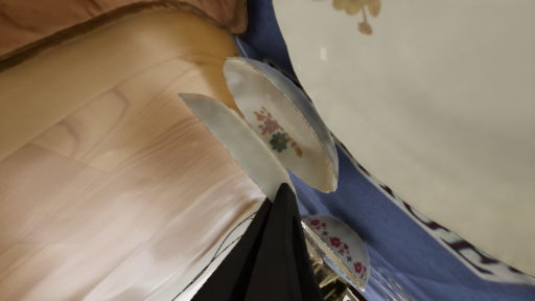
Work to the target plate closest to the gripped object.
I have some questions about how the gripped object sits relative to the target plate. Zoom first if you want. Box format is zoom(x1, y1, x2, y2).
zoom(120, 10, 400, 290)
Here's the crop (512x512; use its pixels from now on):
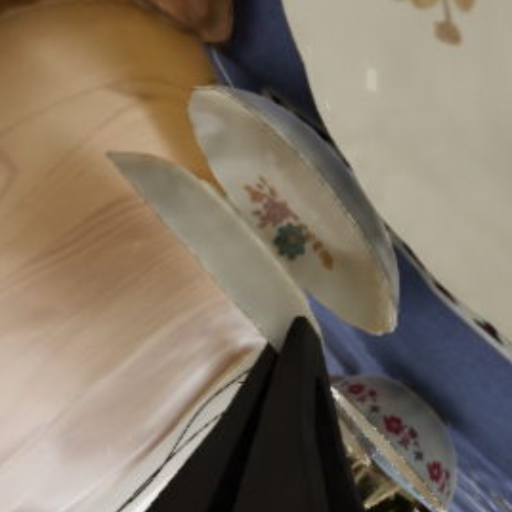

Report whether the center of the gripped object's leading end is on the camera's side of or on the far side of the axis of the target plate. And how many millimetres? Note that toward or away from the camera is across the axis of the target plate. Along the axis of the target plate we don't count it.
Unclear from this view: somewhere between 6.0 mm to the camera's side and 7.0 mm to the far side. A closer look or another angle would help.

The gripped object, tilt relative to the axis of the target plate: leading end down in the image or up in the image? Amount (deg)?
1.4 degrees up

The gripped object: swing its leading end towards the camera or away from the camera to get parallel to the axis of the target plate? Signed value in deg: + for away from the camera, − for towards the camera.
2.4

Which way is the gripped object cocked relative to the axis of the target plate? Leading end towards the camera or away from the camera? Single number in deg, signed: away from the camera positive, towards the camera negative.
-2.4
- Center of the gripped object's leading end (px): (253, 244)
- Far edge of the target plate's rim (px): (261, 239)
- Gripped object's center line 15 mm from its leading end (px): (224, 270)
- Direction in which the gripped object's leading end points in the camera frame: [0.75, -0.65, 0.14]
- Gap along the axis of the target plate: 14.0 mm
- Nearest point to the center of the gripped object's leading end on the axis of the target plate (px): (254, 245)
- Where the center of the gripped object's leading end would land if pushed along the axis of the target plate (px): (280, 221)
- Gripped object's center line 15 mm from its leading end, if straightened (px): (223, 269)
